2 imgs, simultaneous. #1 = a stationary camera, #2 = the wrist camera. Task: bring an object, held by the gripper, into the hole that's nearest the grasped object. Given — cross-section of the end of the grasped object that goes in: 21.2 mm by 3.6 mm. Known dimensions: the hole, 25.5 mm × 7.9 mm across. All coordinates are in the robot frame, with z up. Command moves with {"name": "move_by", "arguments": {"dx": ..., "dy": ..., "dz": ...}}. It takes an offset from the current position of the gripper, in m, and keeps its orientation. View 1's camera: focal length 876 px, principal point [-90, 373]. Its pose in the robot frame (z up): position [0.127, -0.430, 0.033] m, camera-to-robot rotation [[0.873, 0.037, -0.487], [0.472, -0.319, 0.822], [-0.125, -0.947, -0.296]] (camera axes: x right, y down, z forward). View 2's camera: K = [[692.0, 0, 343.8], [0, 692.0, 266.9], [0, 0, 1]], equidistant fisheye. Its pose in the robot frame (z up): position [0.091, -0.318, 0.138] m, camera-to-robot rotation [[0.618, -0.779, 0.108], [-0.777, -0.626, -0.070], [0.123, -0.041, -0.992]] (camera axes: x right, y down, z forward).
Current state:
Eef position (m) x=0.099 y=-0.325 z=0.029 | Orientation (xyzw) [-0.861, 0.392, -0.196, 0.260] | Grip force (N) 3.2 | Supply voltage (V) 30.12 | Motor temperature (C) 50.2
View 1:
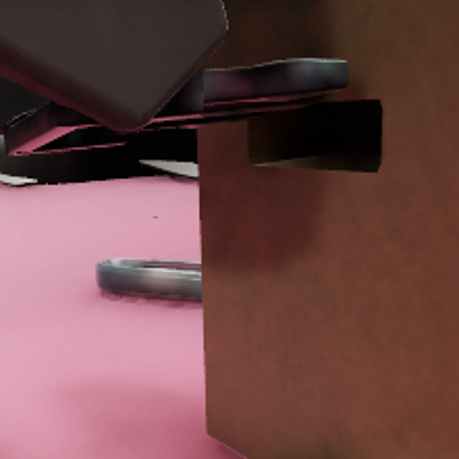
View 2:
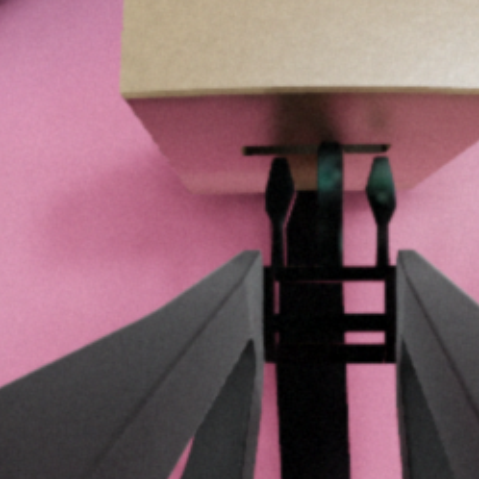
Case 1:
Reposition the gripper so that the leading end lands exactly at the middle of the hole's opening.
{"name": "move_by", "arguments": {"dx": -0.001, "dy": 0.002, "dz": -0.005}}

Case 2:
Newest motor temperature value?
50.2 C
